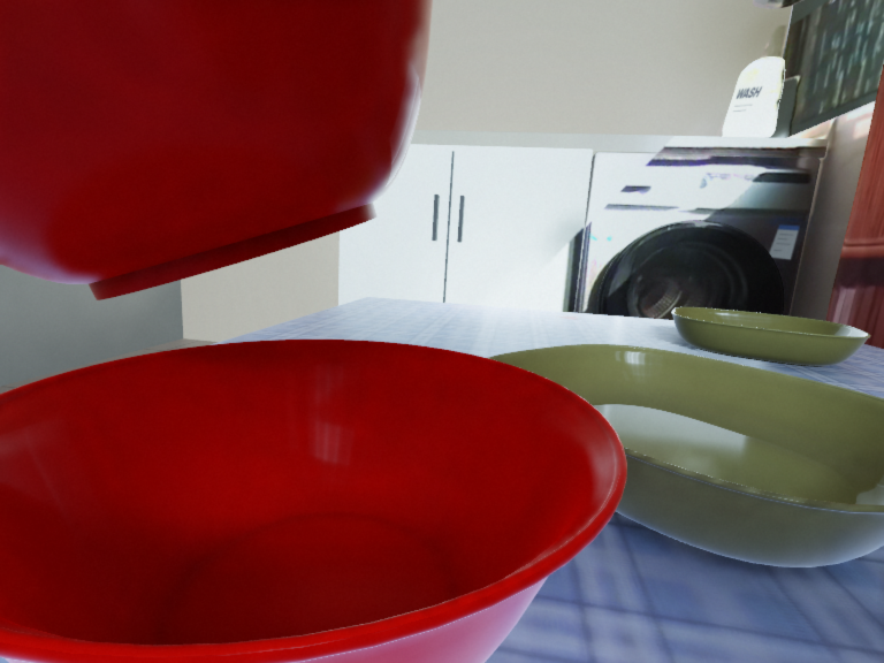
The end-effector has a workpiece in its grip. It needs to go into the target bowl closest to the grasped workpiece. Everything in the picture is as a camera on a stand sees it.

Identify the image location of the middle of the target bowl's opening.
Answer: (319, 400)
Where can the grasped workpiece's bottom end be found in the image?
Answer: (250, 252)
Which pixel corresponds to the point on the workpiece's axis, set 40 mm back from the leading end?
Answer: (161, 33)
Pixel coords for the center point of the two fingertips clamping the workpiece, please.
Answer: (332, 66)
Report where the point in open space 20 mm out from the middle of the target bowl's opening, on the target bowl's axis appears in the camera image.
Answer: (320, 297)
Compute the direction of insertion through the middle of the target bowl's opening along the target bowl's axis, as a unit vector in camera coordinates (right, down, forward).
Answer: [-0.06, 0.98, 0.18]
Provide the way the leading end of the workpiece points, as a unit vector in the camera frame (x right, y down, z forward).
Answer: [0.26, 0.91, 0.31]
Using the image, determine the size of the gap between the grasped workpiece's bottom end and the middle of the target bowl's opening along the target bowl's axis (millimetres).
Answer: 27.2 mm
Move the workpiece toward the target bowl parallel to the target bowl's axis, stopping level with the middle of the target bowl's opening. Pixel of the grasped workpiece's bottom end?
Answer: (252, 380)
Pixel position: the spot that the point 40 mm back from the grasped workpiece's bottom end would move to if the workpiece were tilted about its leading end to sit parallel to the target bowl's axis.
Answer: (245, 37)
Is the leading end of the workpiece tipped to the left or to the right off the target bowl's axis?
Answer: Right
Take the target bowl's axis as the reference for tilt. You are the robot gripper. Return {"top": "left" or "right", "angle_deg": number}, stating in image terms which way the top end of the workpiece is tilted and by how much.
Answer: {"top": "left", "angle_deg": 20}
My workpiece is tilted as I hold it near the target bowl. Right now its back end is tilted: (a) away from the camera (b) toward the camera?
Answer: b
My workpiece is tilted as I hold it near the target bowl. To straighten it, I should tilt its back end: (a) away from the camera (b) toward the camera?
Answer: a
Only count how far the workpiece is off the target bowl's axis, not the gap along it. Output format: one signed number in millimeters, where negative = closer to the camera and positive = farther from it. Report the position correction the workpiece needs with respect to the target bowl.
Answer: -14.8
